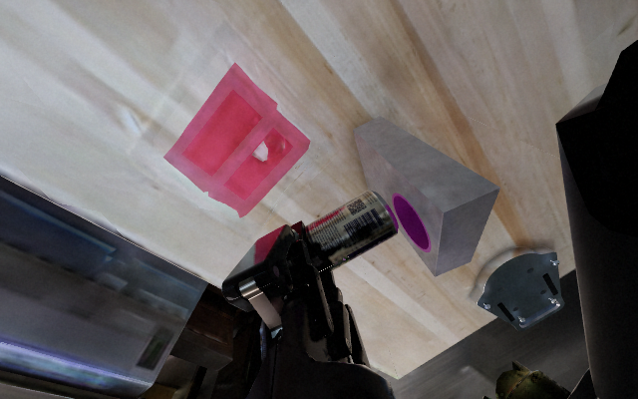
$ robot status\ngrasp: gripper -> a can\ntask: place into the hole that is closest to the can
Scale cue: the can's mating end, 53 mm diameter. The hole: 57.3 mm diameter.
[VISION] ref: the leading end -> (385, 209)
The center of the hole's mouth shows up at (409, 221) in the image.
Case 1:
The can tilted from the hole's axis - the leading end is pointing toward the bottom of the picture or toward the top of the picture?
up
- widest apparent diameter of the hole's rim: 61 px
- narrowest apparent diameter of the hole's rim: 18 px
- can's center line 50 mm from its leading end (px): (342, 234)
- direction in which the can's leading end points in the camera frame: [0.86, -0.50, -0.05]
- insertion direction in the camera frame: [0.90, -0.42, -0.06]
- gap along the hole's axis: 15 mm
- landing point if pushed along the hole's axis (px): (399, 203)
